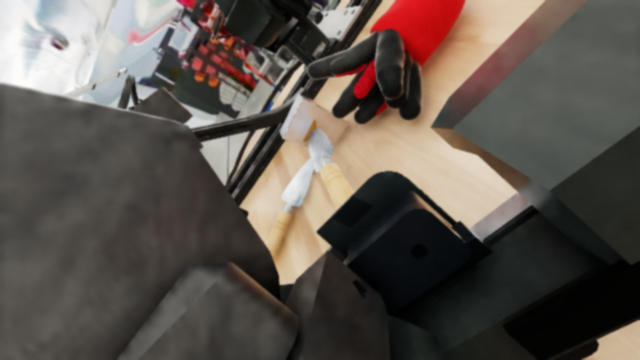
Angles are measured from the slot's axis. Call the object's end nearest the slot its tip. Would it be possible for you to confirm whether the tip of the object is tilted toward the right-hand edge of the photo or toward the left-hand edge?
It is tilted toward the right-hand edge.
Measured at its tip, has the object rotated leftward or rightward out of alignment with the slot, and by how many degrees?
Rightward, 4°
